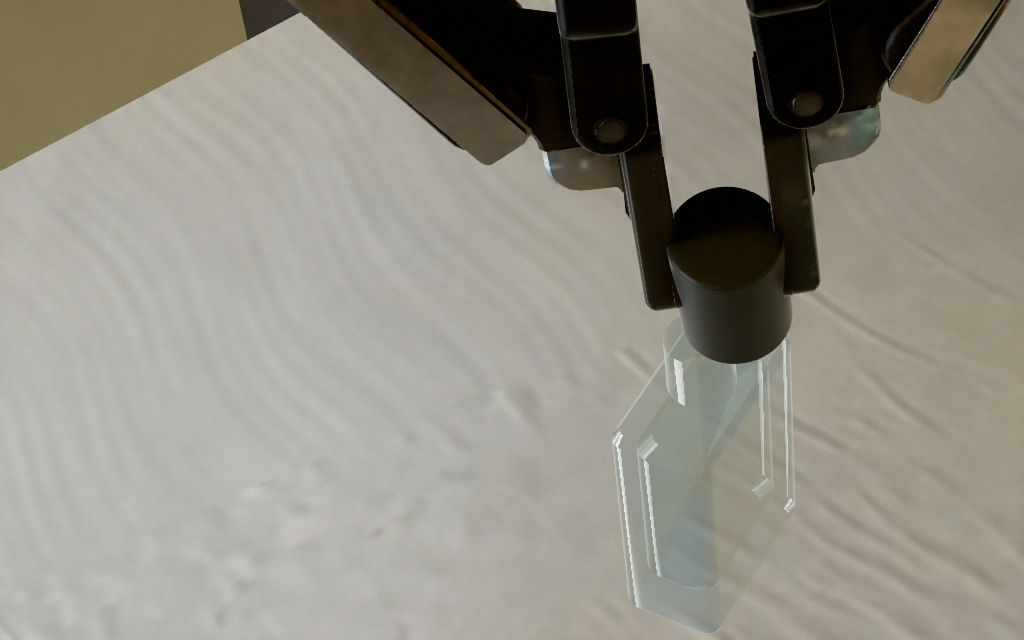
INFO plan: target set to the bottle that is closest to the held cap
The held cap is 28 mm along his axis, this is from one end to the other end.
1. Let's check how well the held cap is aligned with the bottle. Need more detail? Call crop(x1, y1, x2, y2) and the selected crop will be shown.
crop(560, 130, 860, 430)
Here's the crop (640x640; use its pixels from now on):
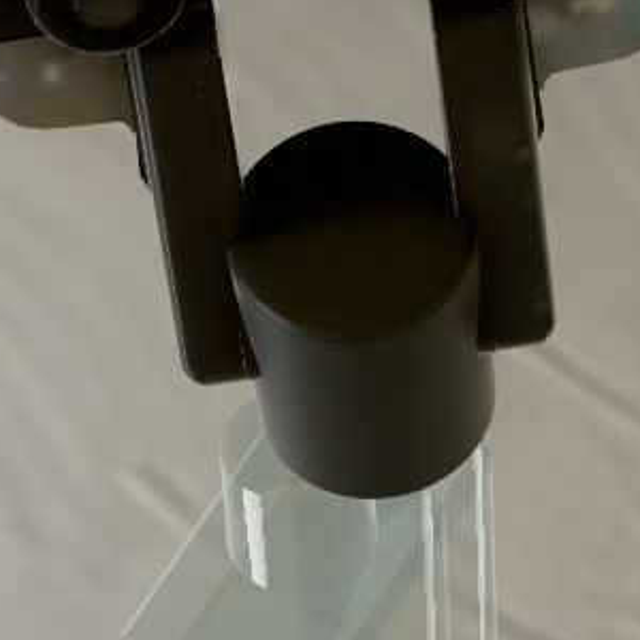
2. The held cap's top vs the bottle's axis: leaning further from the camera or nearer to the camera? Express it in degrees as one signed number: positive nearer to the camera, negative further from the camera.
15
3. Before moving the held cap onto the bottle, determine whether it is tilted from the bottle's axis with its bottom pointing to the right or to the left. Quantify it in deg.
Right, 3°
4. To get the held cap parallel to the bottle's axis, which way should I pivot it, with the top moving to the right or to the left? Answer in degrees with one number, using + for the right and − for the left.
3
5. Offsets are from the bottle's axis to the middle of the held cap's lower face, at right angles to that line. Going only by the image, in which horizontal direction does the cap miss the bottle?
Rightward
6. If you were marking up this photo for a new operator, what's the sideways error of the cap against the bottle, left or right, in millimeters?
Right, 6.7 mm
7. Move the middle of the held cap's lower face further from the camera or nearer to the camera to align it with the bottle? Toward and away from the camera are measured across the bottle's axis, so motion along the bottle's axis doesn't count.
Further
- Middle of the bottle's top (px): (295, 444)
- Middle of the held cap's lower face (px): (376, 392)
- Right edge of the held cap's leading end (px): (495, 382)
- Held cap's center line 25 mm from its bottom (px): (352, 240)
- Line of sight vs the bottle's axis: 43°
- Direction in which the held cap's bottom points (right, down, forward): [0.15, 0.46, 0.87]
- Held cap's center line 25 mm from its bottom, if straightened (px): (364, 172)
